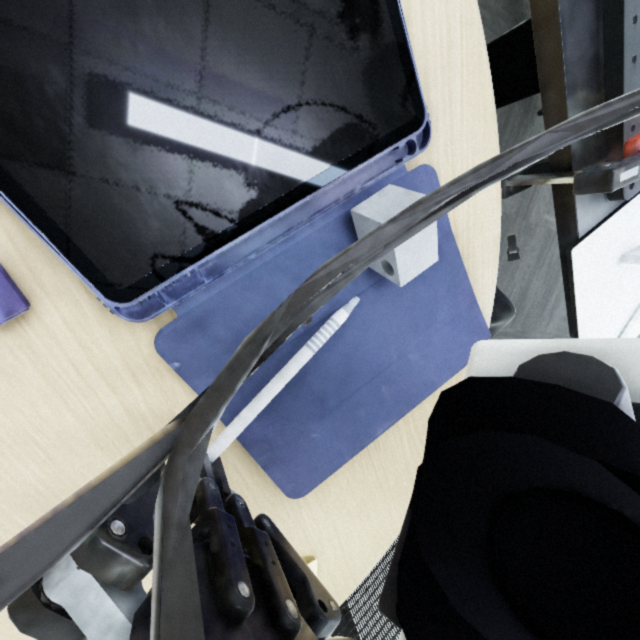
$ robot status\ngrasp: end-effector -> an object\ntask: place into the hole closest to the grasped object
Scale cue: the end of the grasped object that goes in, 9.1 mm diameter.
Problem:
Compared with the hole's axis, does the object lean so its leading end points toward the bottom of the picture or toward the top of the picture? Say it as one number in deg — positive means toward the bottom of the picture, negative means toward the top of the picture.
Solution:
-11
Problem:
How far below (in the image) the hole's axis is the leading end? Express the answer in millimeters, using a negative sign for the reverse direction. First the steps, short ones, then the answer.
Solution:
Leading end at (358, 297), hole at (387, 267)
Gap along the axis ≈ 29.3 mm
Pushed straight in, it lands at (390, 274)
Its miss has a component of 7.1 px toward the bottom of the picture
Scale that way ≈ 1.4 px/mm
Offset = 7.1 / 1.4 = 5.1 mm
So: 5.1
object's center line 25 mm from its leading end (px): (334, 322)
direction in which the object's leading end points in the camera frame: [0.68, -0.71, 0.18]
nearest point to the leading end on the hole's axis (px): (355, 290)
